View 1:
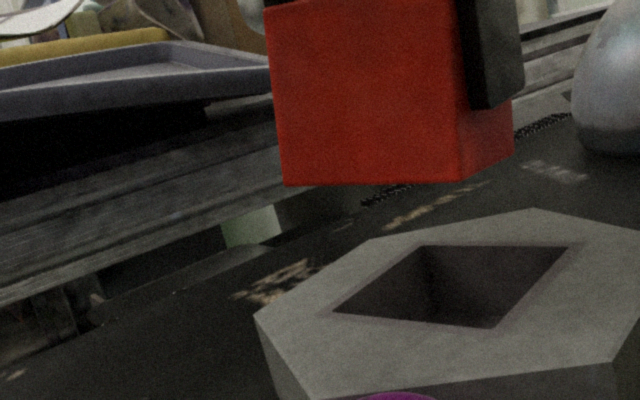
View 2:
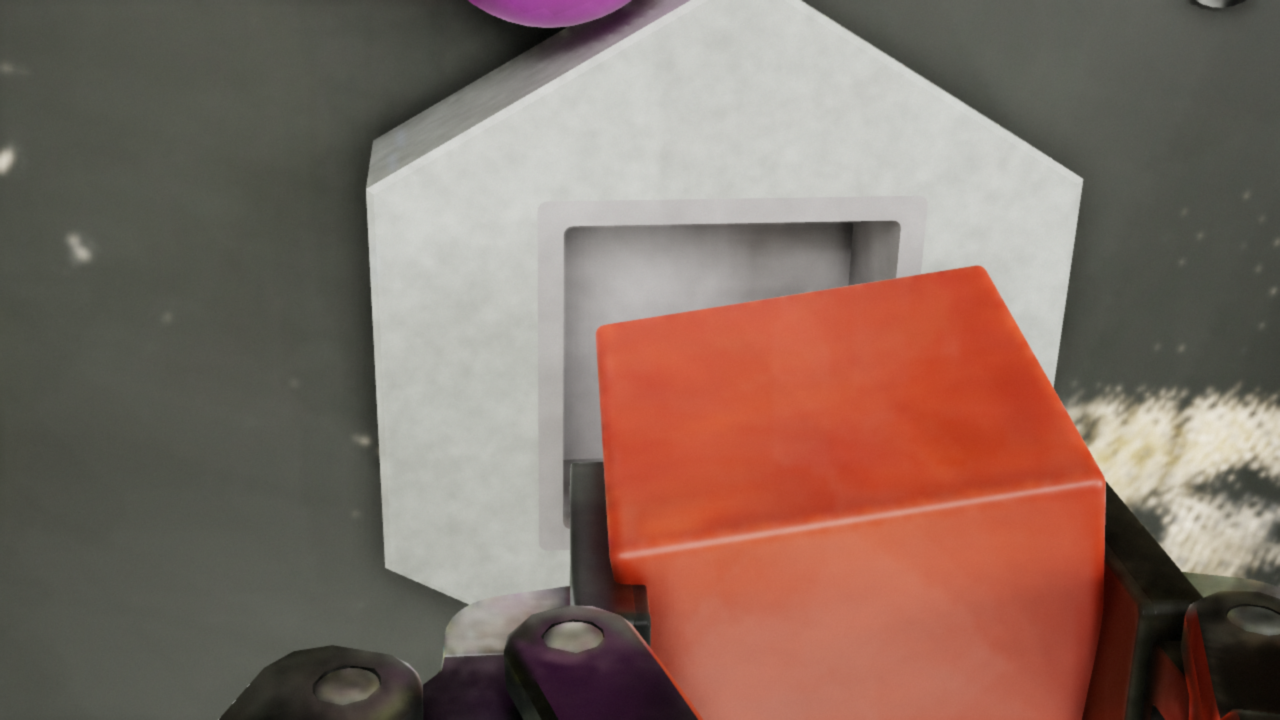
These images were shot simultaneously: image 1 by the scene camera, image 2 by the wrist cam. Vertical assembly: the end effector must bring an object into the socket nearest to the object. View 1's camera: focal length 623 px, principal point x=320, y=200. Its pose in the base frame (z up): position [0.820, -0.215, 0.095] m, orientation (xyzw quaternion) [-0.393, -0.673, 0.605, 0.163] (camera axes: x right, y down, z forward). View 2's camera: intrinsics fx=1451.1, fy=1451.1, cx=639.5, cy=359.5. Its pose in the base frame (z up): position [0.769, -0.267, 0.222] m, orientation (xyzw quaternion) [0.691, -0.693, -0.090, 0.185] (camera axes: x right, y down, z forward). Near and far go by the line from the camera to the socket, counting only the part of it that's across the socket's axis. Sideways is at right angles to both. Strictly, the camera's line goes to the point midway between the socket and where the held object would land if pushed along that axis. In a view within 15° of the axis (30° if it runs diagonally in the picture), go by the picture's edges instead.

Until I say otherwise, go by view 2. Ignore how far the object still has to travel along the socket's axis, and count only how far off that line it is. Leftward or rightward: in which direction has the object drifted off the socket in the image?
Rightward

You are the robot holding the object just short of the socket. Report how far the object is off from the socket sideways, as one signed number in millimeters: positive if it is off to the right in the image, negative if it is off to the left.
+5.1 mm

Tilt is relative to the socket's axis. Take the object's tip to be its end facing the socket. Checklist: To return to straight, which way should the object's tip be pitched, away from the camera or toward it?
The tip should be pitched 6° away from the camera.

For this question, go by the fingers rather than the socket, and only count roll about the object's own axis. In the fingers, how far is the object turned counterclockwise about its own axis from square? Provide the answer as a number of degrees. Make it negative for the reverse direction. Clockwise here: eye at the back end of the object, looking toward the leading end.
+9

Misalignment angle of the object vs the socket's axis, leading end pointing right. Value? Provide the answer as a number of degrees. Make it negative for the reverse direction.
+7

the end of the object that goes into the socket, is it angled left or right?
right

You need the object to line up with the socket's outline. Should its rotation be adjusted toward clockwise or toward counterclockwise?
It should be adjusted toward clockwise.

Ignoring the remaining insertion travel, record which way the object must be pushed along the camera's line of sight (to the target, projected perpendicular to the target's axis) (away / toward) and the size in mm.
Away, 2.2 mm

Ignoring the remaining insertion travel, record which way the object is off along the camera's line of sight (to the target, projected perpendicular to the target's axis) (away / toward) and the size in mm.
Toward, 2.2 mm

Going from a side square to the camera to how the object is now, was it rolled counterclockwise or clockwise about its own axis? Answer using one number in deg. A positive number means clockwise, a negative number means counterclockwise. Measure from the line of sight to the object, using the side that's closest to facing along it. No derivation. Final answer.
+7
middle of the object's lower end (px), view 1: x=403, y=170
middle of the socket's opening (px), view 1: x=450, y=279
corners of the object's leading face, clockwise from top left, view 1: x=281, y=187, x=364, y=161, x=515, y=154, x=461, y=183
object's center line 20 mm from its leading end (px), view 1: x=396, y=94
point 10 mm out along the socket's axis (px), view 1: x=442, y=245
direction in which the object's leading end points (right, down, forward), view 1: [0.11, 0.98, 0.16]
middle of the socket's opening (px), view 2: x=727, y=379
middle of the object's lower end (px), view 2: x=805, y=449
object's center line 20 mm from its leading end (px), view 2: x=832, y=548
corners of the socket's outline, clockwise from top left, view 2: x=563, y=226, x=901, y=220, x=873, y=515, x=563, y=529
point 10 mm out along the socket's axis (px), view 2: x=740, y=406
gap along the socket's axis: 33.1 mm
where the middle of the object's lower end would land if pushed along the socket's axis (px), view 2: x=752, y=351
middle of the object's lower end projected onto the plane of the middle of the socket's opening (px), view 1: x=431, y=285

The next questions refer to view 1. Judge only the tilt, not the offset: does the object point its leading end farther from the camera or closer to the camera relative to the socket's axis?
closer

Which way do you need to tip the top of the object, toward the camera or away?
toward

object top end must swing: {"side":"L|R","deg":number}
{"side":"L","deg":8}

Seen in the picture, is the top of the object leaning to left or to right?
right
